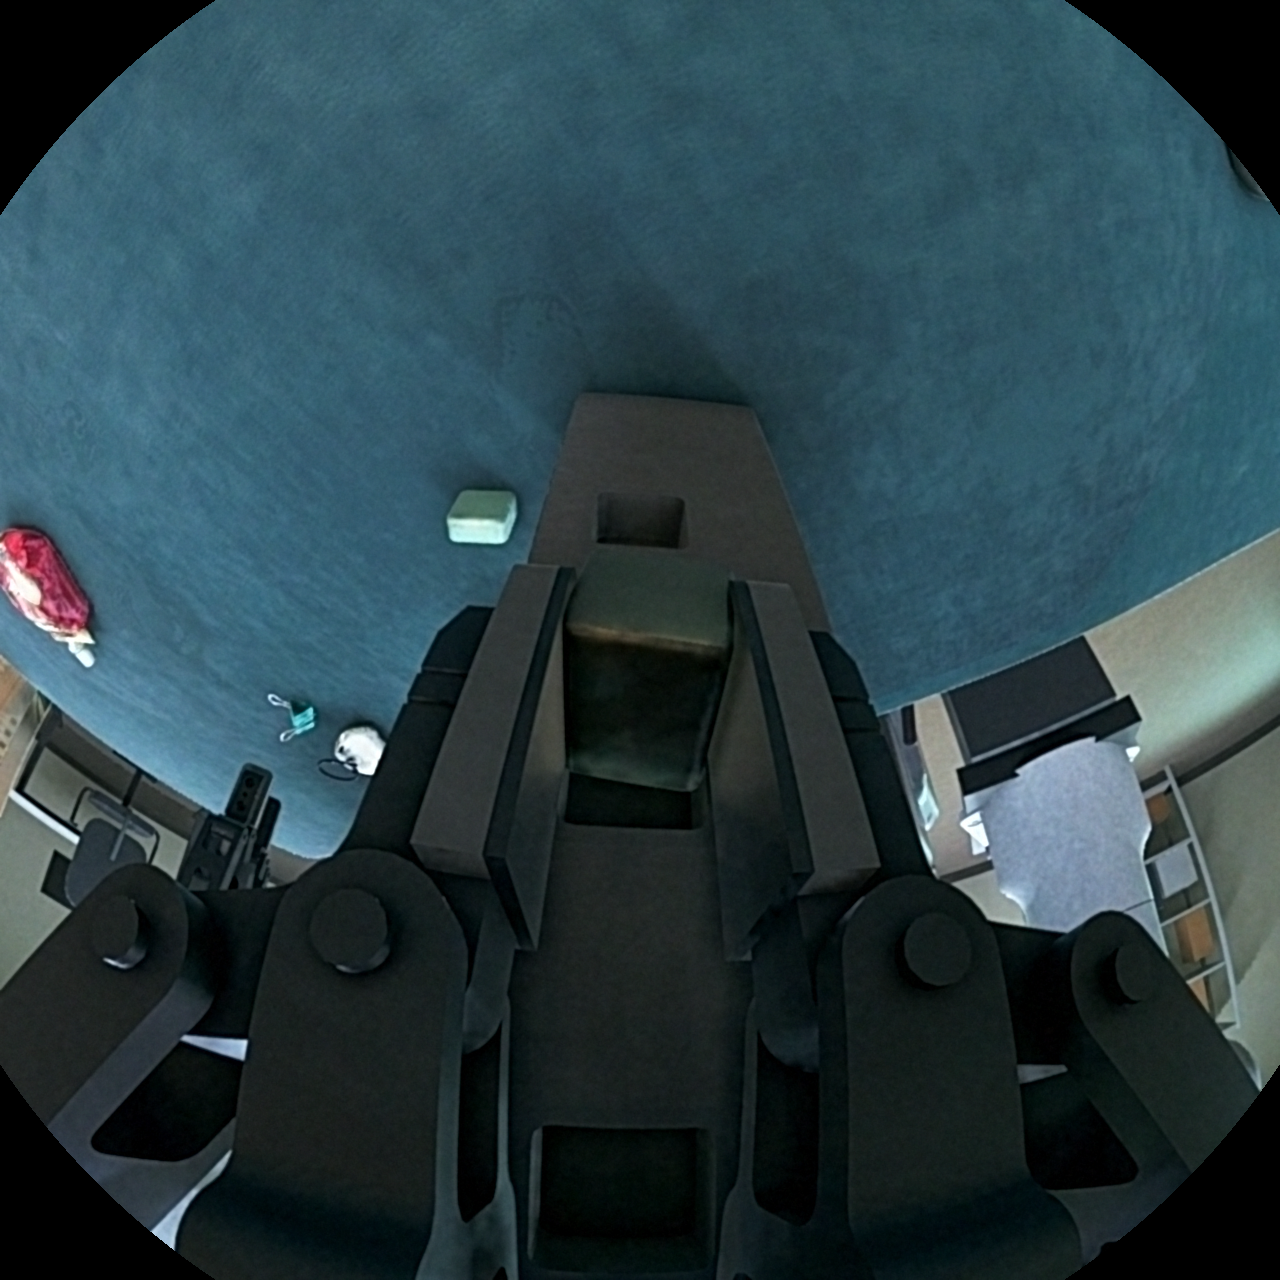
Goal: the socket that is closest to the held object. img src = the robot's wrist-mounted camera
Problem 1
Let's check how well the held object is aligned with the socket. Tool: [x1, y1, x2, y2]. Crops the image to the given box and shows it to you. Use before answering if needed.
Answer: [460, 540, 850, 930]
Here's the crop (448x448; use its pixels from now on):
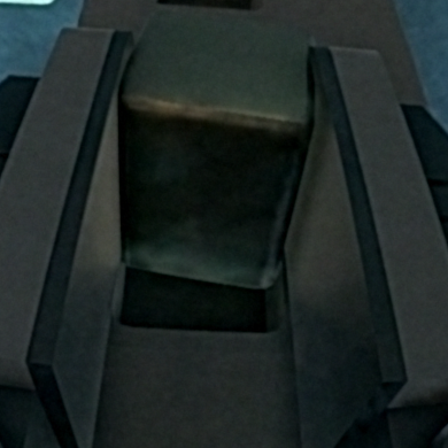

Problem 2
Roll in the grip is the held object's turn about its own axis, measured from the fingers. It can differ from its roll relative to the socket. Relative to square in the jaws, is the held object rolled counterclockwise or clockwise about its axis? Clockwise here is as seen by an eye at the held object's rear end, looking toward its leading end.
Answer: clockwise

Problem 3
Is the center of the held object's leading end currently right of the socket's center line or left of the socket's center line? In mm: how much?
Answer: 0.0 mm

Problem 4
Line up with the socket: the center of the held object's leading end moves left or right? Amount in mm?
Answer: 0.0 mm

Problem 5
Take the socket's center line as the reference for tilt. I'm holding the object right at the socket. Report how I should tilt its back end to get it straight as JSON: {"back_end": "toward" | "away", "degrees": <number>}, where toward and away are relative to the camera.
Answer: {"back_end": "toward", "degrees": 11}

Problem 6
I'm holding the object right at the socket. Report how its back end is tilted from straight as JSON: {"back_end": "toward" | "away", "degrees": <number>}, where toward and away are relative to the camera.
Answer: {"back_end": "away", "degrees": 11}

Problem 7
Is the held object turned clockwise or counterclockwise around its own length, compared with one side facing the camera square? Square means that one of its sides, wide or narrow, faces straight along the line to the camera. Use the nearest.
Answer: clockwise

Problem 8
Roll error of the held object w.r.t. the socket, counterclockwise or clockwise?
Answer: clockwise

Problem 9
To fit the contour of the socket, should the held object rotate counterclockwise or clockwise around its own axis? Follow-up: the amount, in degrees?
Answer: 8° counterclockwise

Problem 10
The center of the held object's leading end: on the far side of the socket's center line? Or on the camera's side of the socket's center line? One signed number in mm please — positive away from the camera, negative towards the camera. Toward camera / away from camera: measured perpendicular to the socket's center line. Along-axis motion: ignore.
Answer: 0.1
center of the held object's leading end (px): [204, 223]
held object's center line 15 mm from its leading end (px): [216, 123]
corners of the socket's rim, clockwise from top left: [125, 183], [277, 192], [285, 333], [110, 325]
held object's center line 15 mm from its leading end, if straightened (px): [215, 142]
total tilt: 11°
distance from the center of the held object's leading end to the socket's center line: 0.1 mm
